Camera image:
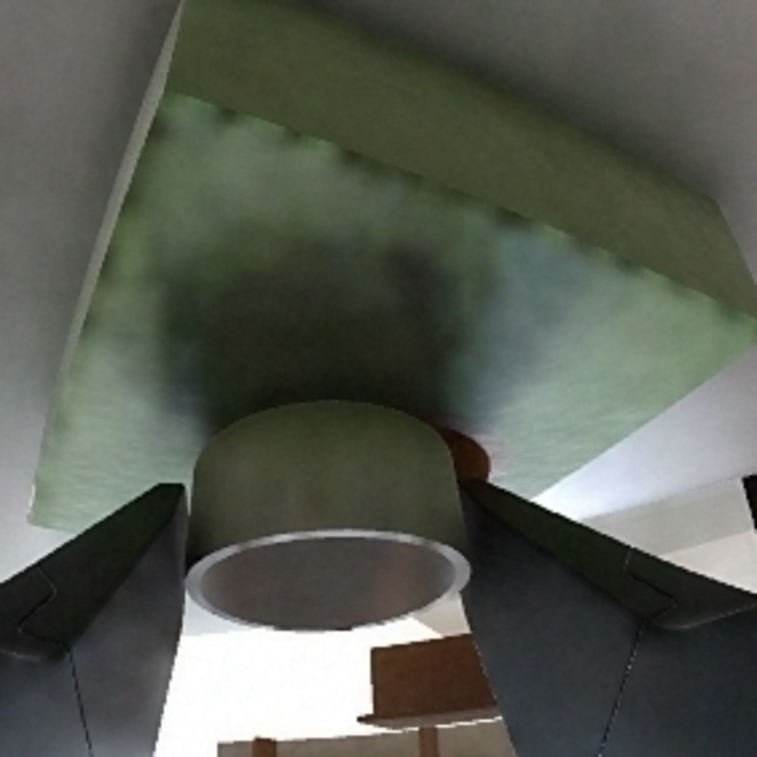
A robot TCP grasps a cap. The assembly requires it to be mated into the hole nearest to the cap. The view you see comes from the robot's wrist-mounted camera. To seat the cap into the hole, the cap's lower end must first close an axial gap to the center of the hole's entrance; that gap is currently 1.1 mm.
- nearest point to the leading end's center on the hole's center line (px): (363, 491)
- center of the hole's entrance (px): (362, 484)
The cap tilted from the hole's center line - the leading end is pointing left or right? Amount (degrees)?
left, 1.0 degrees
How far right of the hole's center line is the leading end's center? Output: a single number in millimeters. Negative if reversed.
-5.9
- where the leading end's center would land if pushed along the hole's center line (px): (323, 460)
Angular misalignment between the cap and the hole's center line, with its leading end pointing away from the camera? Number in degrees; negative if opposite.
3.3
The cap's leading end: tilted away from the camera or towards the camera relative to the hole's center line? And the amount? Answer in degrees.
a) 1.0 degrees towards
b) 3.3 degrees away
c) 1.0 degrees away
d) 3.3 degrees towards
b
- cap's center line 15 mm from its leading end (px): (327, 561)
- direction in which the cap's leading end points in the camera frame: [-0.01, -0.78, 0.63]
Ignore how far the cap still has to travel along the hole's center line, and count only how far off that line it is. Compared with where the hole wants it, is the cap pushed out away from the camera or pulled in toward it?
Pulled in
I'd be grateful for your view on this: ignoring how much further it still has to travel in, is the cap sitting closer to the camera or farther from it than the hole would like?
closer
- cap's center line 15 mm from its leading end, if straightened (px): (325, 563)
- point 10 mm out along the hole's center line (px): (365, 543)
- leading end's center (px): (323, 467)
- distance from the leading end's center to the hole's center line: 10.9 mm
